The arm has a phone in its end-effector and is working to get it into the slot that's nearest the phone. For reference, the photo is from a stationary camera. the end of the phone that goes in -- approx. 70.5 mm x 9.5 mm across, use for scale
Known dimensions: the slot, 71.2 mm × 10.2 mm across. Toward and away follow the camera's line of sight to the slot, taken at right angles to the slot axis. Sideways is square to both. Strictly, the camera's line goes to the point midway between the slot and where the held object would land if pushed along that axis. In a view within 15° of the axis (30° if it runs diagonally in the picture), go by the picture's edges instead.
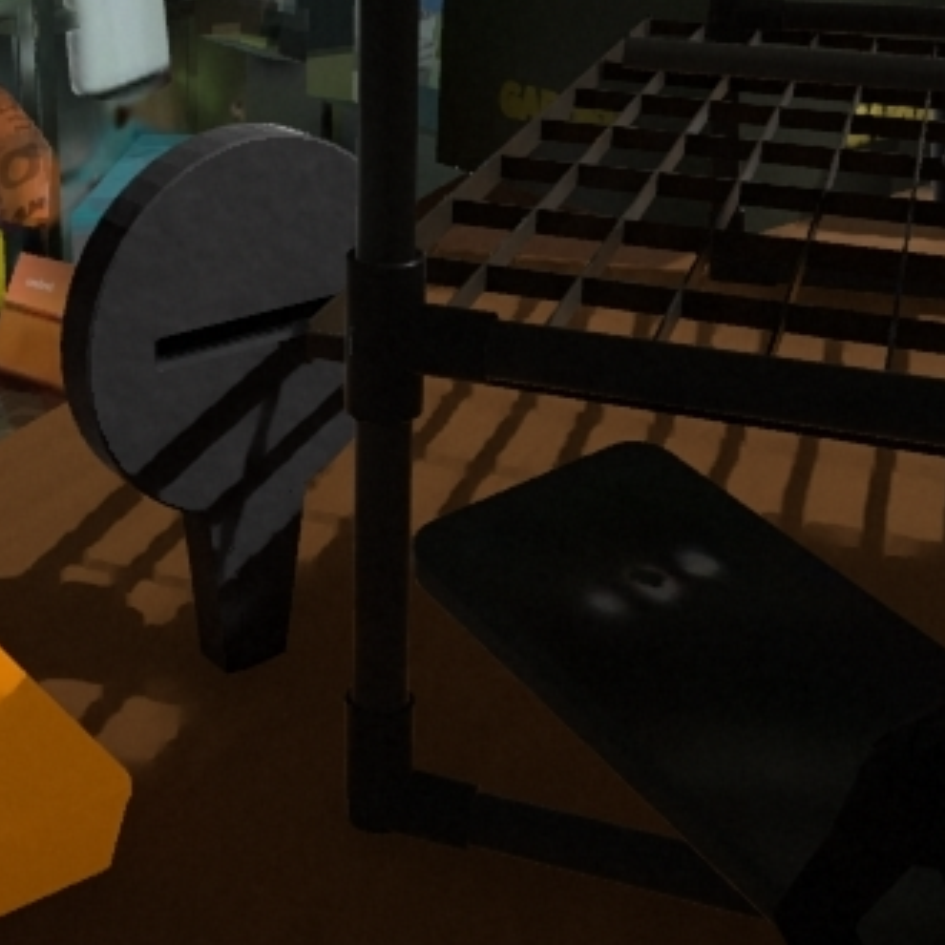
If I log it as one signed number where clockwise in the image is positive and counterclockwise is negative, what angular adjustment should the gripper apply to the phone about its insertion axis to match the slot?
8°
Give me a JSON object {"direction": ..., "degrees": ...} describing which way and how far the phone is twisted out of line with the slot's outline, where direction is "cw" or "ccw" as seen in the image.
{"direction": "ccw", "degrees": 8}
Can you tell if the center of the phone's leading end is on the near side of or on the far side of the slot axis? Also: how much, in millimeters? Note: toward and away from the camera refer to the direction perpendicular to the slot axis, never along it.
Near side, 13 mm
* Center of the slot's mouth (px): (260, 329)
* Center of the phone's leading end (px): (522, 494)
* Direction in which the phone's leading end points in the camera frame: [-0.50, -0.43, 0.75]
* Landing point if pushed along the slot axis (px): (217, 335)
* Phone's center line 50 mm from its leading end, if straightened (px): (698, 586)
